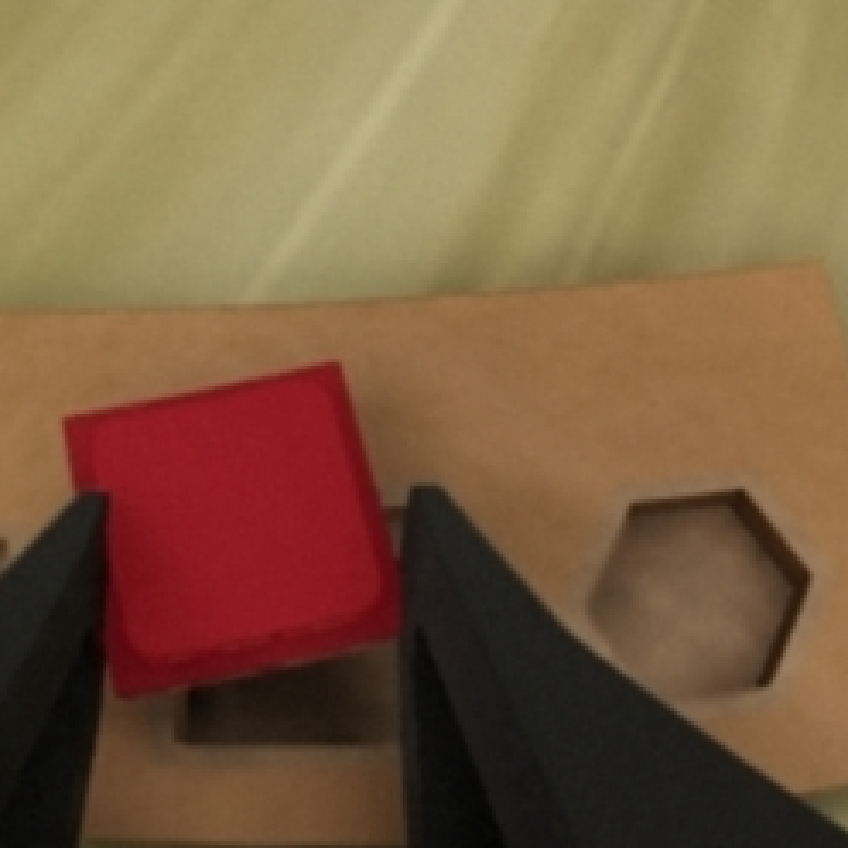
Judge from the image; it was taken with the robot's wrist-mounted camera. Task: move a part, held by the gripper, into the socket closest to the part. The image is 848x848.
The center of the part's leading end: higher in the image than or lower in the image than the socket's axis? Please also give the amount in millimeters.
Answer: 6.0 mm higher
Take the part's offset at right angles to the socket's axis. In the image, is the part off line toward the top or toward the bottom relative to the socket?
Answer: Toward the top
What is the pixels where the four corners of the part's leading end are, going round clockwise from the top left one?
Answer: (72, 439), (333, 385), (404, 637), (123, 701)
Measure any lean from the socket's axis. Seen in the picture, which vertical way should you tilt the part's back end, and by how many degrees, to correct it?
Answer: Up, 3.3°
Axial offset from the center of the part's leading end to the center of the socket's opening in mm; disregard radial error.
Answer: Can't tell exactly from nearly end-on: about 23 to 39 mm. A look from the side would settle it.
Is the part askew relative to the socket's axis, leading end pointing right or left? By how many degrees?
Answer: 7.5 degrees left
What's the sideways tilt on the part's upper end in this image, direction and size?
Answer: Right, 7.5°
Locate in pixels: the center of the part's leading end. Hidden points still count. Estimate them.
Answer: (233, 540)
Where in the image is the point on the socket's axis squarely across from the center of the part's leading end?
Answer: (283, 589)
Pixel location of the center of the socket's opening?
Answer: (302, 625)
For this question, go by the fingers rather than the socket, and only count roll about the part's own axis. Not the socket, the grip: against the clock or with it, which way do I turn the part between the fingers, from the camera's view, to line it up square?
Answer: with
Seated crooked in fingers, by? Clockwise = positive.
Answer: -15.8°
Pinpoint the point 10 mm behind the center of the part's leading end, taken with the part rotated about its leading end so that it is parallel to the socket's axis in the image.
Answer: (220, 518)
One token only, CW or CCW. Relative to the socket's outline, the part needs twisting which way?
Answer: CW
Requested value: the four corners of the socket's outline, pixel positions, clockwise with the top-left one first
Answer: (184, 511), (422, 504), (430, 741), (173, 743)
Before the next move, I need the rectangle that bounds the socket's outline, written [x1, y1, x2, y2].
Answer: [173, 504, 430, 743]
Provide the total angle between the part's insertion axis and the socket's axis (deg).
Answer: 8.2
